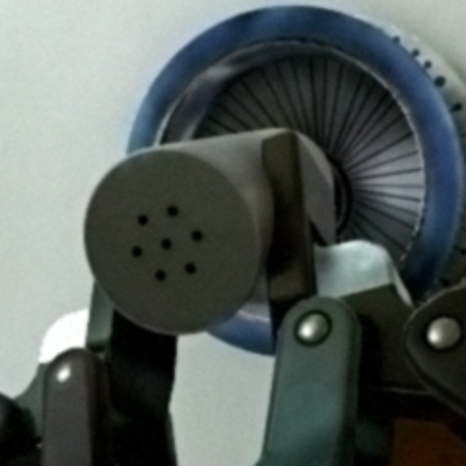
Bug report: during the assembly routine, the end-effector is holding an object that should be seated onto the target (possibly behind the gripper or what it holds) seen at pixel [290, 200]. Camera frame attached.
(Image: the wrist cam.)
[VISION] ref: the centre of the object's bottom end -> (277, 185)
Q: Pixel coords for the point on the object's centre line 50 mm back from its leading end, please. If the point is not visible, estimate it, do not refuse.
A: (220, 215)
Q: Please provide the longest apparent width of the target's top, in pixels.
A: 105 px
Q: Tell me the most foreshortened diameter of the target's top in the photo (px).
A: 99 px
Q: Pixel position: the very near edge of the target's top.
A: (342, 195)
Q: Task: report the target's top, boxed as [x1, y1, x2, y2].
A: [241, 148, 341, 252]
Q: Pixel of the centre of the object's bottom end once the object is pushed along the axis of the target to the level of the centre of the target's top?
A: (284, 185)
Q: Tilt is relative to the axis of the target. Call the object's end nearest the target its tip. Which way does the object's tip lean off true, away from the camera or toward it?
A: Away
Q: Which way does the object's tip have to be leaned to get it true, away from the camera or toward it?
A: Toward
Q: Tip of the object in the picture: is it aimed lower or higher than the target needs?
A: higher
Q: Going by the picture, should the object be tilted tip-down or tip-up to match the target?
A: tip-down
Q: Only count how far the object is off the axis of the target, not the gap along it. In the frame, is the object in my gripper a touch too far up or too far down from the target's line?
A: up
